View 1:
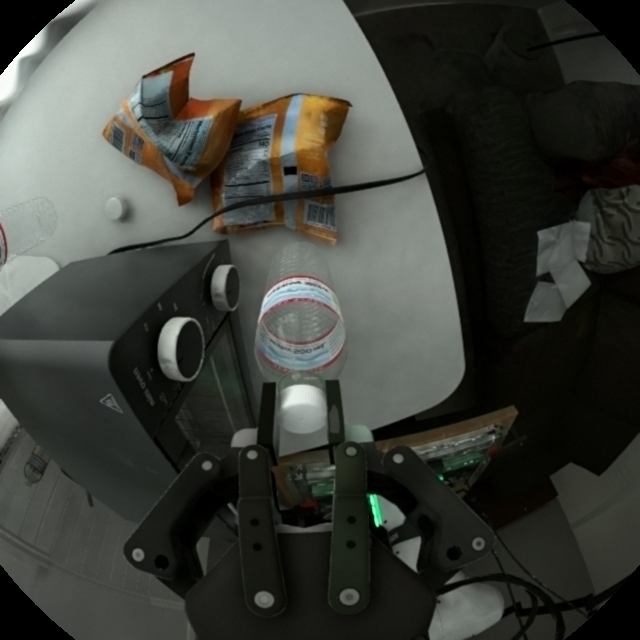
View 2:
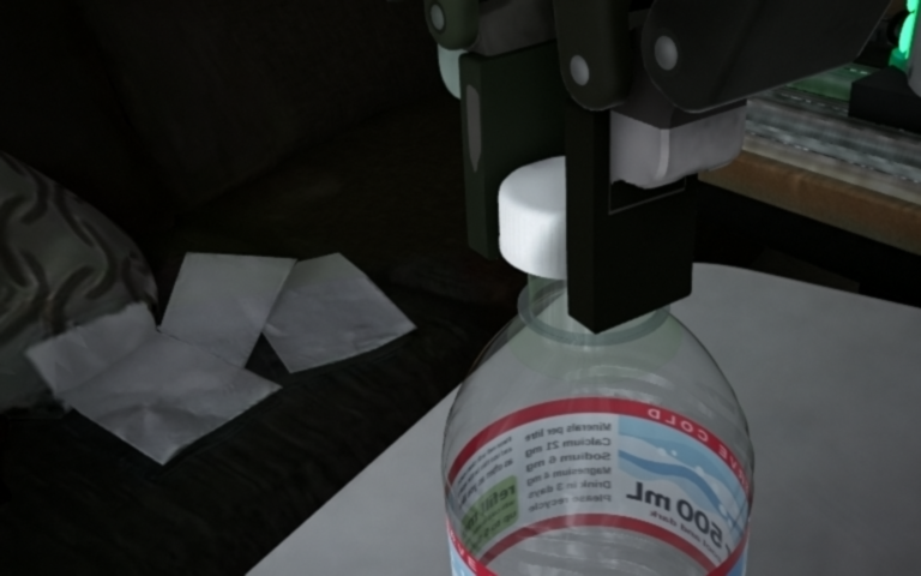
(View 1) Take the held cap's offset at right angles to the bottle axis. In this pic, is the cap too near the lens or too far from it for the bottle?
Too near

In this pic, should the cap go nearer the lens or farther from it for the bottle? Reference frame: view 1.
Farther
